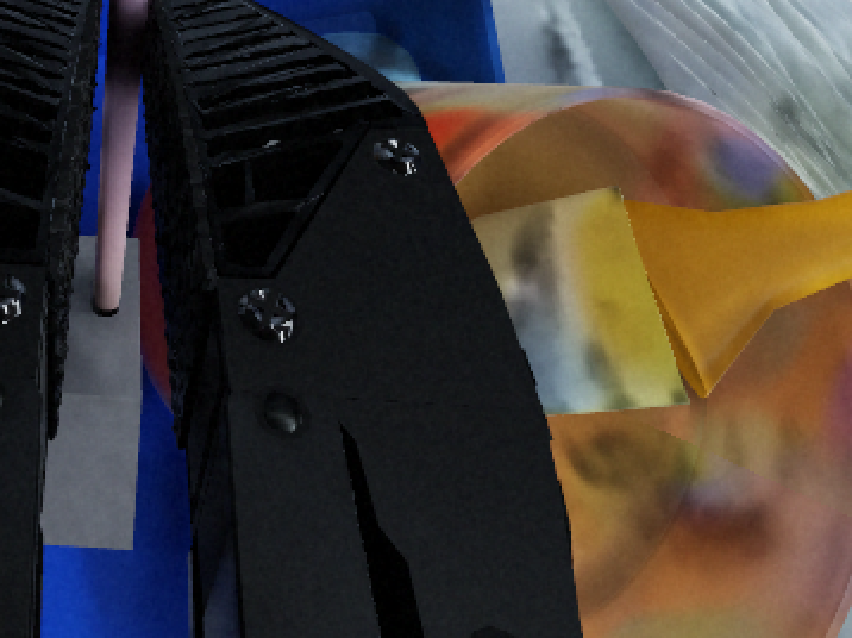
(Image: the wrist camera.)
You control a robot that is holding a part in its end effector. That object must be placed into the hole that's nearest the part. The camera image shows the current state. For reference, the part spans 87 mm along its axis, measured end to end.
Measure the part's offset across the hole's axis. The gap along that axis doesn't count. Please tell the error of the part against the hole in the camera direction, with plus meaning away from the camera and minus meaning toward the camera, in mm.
-1.6 mm
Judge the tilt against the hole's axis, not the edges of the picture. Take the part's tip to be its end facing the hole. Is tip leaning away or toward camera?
away
